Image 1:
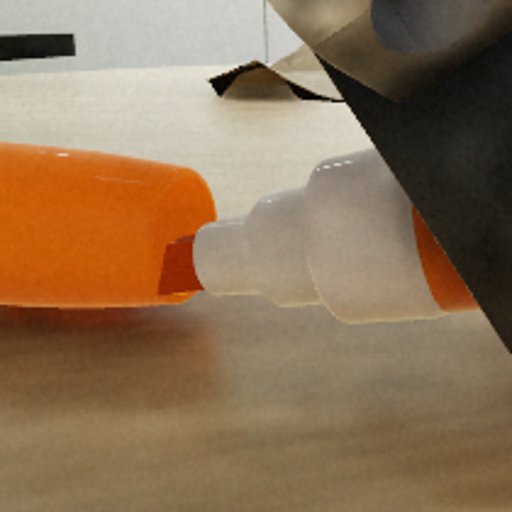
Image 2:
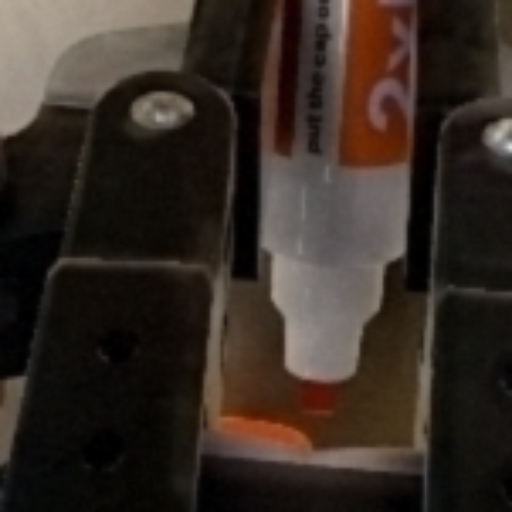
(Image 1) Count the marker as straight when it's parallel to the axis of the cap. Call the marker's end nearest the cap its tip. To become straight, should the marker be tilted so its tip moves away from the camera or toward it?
It should be tilted so its tip moves toward the camera.
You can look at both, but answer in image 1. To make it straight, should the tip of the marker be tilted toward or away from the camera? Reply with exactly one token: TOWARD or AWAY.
TOWARD
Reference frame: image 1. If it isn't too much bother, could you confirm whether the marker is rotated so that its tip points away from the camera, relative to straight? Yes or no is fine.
Yes
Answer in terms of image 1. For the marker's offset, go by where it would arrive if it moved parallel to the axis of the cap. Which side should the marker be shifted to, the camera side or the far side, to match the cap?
The far side, 6.9 mm.
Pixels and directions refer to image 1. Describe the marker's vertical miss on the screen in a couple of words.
Too far down
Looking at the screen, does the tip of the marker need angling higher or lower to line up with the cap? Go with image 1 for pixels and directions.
Higher
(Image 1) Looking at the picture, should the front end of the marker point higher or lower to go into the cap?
higher
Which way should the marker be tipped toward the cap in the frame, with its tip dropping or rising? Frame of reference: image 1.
rising
